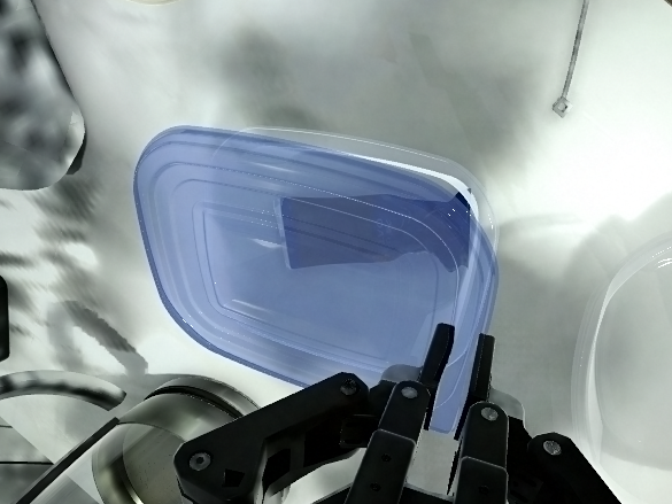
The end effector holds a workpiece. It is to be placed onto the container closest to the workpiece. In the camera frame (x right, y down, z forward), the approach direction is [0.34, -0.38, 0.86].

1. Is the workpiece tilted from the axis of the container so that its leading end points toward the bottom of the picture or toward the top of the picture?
Up

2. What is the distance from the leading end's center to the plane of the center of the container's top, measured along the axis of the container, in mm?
38.4

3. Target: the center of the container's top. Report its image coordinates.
[330, 259]

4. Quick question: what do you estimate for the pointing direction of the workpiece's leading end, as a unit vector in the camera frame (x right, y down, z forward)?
[0.38, -0.57, 0.73]

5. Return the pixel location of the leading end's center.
[298, 284]

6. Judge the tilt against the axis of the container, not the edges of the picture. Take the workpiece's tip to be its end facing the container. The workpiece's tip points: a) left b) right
b

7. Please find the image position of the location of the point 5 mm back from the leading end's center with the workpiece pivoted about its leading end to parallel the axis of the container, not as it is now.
[293, 287]

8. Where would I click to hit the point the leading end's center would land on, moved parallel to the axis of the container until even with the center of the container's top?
[332, 260]

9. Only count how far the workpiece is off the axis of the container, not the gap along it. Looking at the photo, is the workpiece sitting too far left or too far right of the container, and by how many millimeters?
Too far right, 1.2 mm

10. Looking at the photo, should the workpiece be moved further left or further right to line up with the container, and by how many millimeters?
Further left, 1.2 mm

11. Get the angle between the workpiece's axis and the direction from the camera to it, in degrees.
44
